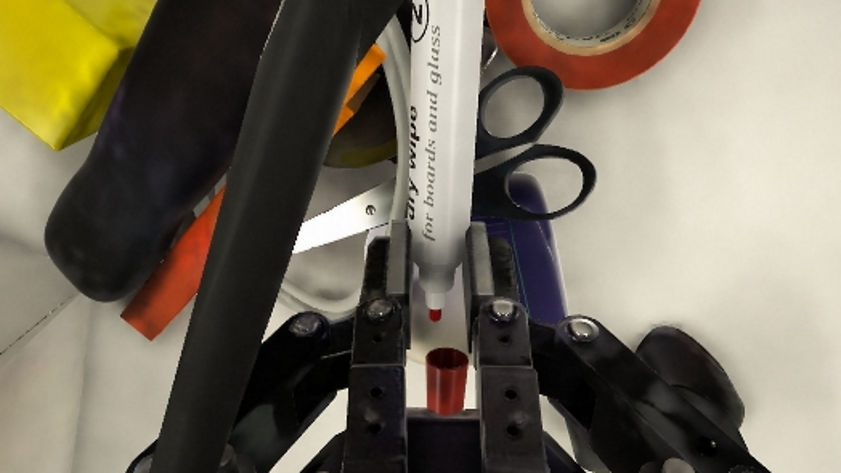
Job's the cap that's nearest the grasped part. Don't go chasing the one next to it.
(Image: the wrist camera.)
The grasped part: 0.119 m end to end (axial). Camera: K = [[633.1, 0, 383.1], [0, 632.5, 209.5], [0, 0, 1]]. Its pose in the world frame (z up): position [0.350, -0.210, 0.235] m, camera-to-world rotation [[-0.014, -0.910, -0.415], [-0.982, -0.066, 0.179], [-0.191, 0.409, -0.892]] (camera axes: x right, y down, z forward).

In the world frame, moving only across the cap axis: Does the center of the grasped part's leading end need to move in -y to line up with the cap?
Yes

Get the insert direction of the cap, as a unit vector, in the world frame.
[-0.99, 0.00, 0.10]

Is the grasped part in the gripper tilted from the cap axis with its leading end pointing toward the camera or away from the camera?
Away

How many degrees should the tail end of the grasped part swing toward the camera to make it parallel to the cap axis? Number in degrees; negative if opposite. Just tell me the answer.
-7

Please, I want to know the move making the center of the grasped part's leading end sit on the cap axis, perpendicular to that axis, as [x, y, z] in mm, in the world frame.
[-0.4, -4.3, -4.2]

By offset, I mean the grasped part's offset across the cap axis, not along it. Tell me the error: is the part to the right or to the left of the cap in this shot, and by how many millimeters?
To the left, 4.7 millimeters

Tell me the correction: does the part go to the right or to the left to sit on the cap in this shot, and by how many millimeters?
To the right, 4.7 millimeters

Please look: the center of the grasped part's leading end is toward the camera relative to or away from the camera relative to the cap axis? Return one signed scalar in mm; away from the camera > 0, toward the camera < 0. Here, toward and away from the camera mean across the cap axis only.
-3.9

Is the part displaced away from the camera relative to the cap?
No
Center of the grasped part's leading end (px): [434, 320]
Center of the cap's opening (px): [447, 358]
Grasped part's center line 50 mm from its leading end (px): [440, 181]
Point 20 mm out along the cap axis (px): [449, 306]
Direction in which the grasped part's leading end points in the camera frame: [0.00, 0.90, 0.43]
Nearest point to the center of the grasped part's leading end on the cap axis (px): [449, 315]
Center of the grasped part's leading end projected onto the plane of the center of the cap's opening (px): [433, 363]
